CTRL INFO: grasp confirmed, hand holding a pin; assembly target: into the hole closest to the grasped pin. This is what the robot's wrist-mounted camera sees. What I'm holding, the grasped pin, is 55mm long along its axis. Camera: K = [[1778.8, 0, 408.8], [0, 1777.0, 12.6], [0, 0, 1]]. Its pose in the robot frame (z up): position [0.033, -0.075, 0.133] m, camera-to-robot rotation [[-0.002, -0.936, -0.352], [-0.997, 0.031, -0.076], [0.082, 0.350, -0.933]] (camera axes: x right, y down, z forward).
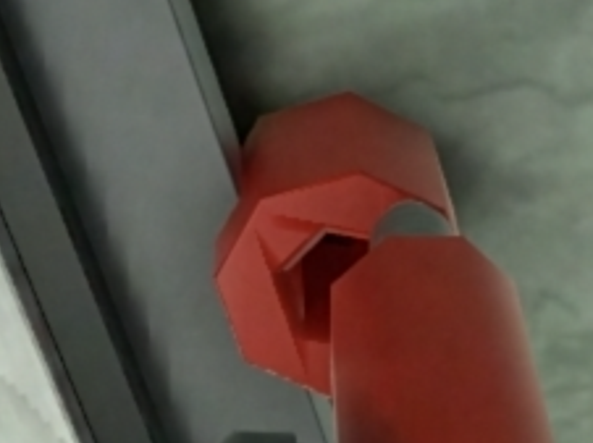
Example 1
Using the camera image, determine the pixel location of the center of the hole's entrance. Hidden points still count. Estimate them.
[344, 288]

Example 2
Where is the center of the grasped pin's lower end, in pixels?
[408, 222]

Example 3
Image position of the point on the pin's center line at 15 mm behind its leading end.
[424, 331]

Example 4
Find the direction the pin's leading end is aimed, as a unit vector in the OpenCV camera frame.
[-0.07, -0.36, 0.93]

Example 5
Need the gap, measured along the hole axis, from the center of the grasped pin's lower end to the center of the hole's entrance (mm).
2.0

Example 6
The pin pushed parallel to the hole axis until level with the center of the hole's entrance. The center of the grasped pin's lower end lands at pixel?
[406, 209]

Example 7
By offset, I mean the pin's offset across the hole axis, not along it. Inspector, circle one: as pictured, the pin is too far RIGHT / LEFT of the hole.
Right

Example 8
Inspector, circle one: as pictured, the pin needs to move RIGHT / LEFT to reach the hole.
Left

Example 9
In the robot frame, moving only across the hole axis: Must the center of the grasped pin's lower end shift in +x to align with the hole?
no

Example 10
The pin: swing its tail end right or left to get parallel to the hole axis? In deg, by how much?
1° right

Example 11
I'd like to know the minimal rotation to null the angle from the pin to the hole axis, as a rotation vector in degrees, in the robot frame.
[1, 1, 0]

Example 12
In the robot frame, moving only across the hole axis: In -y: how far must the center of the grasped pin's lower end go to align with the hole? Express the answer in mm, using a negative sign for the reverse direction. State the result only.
-4.6

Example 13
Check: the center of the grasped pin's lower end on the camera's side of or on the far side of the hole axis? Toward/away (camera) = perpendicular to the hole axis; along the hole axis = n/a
camera's side
